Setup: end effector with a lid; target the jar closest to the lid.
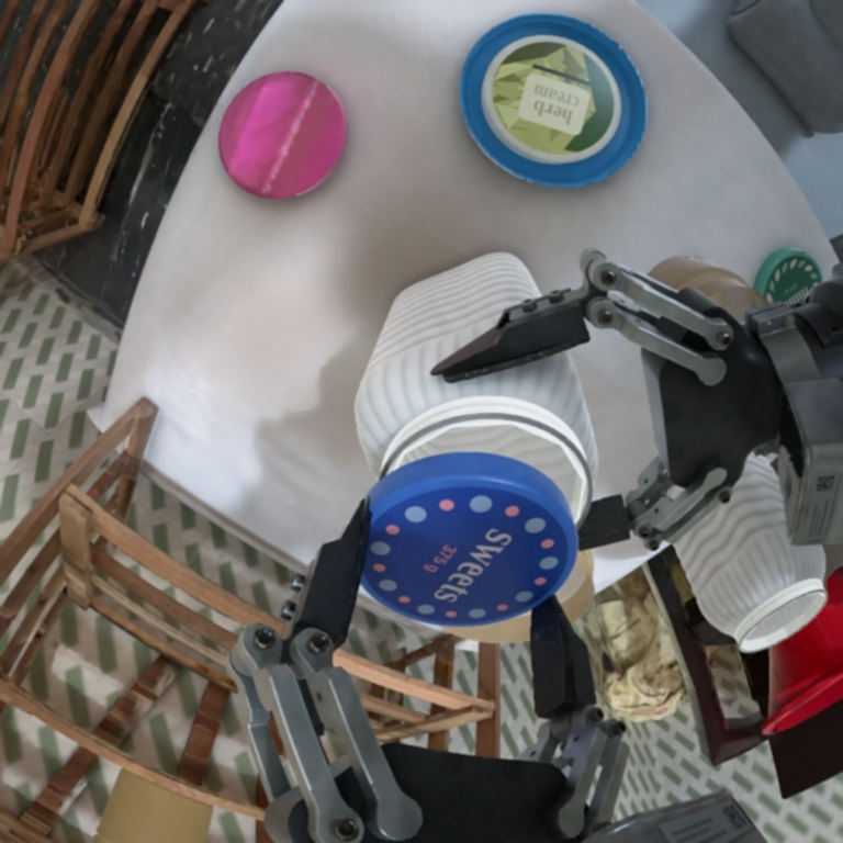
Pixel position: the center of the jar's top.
(485, 507)
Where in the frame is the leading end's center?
(463, 543)
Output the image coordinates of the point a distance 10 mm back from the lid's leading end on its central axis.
(464, 561)
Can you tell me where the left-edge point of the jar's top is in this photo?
(376, 508)
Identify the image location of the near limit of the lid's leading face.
(460, 451)
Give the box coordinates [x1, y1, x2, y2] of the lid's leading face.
[353, 451, 572, 606]
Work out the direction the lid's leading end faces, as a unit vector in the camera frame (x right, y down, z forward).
[0.05, -0.50, 0.86]
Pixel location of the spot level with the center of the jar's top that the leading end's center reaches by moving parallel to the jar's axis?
(463, 529)
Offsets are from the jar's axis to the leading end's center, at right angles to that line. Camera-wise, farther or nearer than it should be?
Farther
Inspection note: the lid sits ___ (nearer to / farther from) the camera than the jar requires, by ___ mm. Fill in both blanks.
Farther from, 12.4 mm
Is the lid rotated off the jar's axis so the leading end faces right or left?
left
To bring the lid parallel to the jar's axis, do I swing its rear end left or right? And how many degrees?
left, 2 deg
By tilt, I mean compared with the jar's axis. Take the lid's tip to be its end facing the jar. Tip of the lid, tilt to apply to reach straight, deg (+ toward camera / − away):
3°
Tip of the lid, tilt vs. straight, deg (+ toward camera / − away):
-3°
